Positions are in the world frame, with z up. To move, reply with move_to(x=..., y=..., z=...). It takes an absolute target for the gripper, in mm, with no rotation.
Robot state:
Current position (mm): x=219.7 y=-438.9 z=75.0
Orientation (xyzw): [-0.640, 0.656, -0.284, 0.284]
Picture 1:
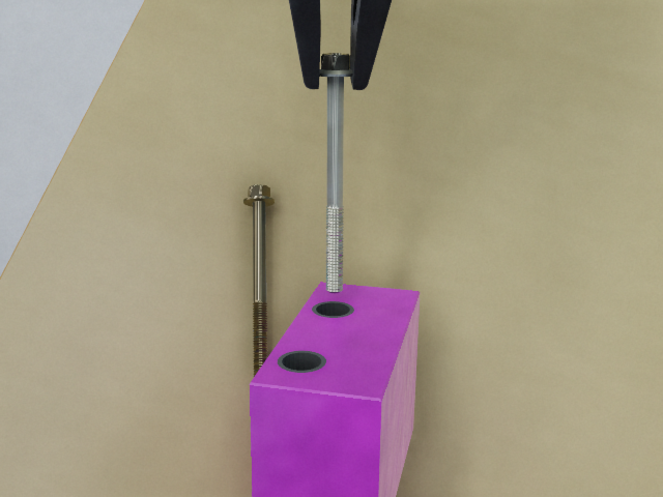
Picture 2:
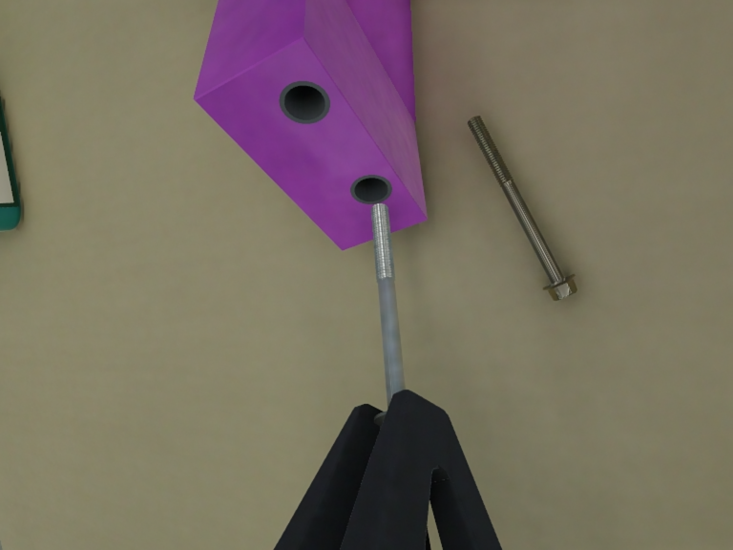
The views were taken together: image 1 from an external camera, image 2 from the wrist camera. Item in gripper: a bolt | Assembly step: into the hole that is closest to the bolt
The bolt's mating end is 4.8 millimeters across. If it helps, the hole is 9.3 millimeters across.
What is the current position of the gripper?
x=219.7 y=-438.9 z=75.0

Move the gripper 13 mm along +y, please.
move_to(x=219.7, y=-425.9, z=75.0)
